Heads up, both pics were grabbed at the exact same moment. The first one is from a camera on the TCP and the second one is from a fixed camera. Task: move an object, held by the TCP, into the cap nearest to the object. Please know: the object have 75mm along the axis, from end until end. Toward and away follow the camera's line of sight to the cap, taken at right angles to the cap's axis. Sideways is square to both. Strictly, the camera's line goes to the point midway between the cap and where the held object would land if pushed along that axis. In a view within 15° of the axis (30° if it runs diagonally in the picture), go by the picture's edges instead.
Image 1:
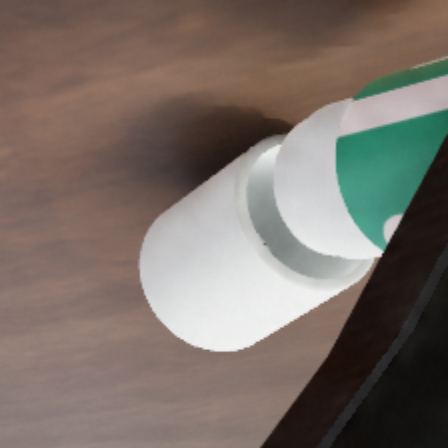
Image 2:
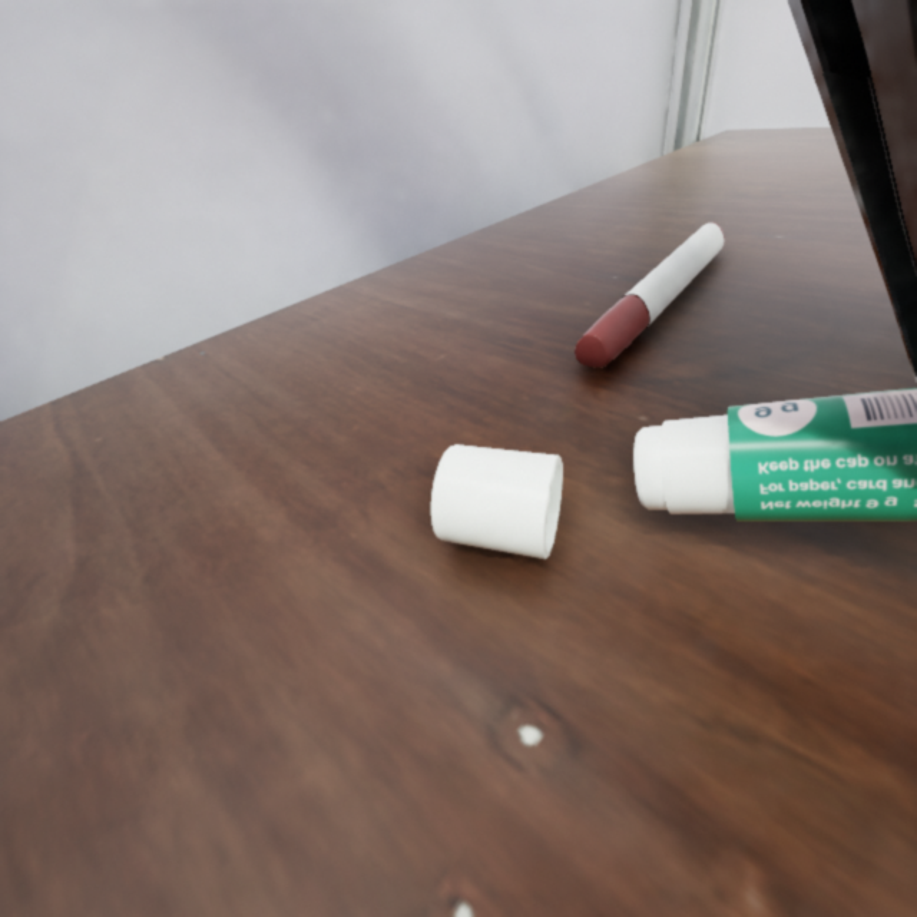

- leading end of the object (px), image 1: [329, 185]
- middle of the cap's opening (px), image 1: [311, 210]
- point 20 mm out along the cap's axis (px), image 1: [417, 138]
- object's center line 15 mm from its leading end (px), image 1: [418, 165]
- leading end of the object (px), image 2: [641, 468]
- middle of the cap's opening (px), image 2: [554, 507]
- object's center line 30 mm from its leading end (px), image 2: [848, 457]
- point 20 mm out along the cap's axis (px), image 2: [669, 523]
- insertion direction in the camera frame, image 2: [-0.94, -0.11, 0.31]
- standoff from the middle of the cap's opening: 14.5 mm
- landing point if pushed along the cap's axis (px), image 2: [561, 459]
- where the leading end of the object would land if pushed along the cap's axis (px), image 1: [252, 237]
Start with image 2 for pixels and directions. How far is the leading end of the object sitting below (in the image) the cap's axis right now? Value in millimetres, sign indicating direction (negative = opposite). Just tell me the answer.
-9.1
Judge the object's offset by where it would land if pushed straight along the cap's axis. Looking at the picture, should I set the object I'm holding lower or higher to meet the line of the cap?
lower
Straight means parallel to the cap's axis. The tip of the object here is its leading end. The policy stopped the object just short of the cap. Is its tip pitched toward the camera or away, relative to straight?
Its tip is pitched away from the camera.
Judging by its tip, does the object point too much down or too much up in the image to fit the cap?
down
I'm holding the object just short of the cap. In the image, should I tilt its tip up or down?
Up
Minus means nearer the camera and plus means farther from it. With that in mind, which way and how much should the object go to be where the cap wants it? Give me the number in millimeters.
-1.5 mm
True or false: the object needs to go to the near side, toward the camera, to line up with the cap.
True
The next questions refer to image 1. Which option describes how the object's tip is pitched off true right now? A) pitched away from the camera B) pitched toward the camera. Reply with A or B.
A
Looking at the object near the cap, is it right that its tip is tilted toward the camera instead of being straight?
No
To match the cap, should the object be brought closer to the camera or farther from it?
Farther
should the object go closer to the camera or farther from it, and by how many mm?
farther from the camera, 9.1 mm
